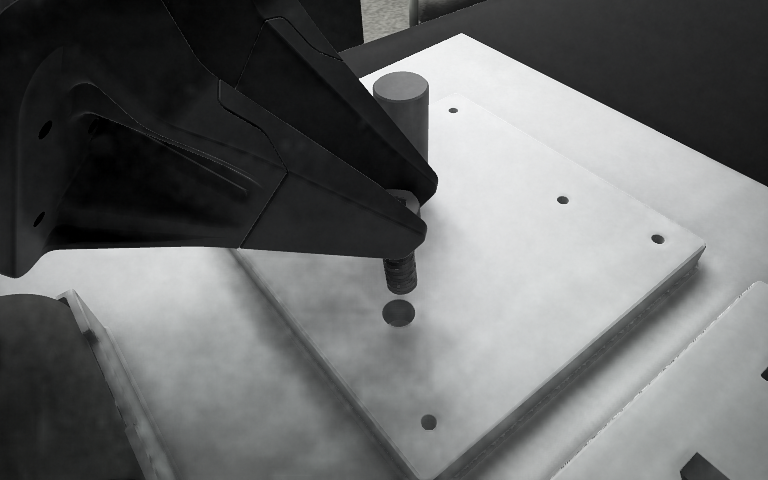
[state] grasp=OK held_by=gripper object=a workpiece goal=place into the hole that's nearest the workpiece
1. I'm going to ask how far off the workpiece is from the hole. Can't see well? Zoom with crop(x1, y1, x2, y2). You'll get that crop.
crop(330, 260, 450, 380)
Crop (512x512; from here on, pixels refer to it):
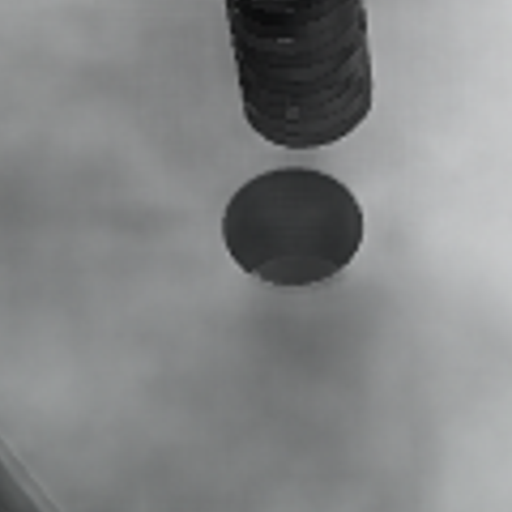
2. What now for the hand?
Swing the workpiece's tail end 3° right, pivoting on its lower end. Move the workpiece 1 mm left and 3 mm towards the camera. Then slide it straight in.
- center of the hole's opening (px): (293, 225)
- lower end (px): (308, 99)
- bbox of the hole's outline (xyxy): [224, 169, 361, 283]
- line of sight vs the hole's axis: 35°
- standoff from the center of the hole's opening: 9 mm
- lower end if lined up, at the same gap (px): (288, 140)
